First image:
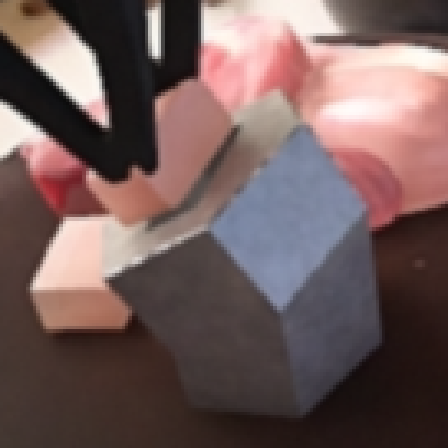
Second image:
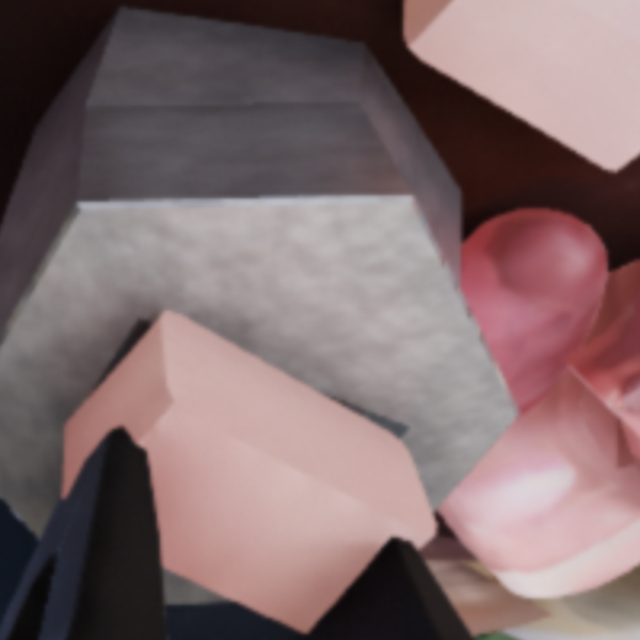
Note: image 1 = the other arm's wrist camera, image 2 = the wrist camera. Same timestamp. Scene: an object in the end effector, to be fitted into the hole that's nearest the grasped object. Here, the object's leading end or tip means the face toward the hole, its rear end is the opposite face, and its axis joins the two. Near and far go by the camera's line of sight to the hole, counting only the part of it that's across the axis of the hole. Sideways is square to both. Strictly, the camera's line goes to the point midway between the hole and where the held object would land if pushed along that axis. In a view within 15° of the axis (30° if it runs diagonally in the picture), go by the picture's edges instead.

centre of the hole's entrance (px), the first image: (193, 176)
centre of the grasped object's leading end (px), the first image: (181, 176)
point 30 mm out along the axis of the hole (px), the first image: (125, 94)
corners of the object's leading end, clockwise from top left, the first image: (185, 147), (235, 124), (176, 210), (125, 231)
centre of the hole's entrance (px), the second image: (240, 433)
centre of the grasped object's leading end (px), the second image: (240, 428)
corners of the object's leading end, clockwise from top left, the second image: (170, 296), (402, 438), (298, 535), (68, 413)
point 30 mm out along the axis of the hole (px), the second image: (269, 607)
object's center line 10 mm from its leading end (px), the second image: (249, 481)
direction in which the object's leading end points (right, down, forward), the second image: [-0.11, -0.46, 0.88]
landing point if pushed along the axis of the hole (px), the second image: (238, 418)
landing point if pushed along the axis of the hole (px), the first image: (186, 182)
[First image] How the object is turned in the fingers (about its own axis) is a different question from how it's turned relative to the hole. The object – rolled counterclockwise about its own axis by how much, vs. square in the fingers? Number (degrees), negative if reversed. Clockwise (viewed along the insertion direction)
-10
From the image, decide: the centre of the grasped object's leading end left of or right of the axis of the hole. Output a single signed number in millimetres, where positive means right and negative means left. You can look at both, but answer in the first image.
-2.5
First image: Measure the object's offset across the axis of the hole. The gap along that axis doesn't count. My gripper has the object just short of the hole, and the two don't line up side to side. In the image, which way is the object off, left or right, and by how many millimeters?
Left, 2.5 mm
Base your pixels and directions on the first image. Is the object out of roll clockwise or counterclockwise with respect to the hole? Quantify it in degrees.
8° clockwise
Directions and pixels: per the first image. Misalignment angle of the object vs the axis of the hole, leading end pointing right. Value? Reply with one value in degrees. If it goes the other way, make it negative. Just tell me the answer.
-1
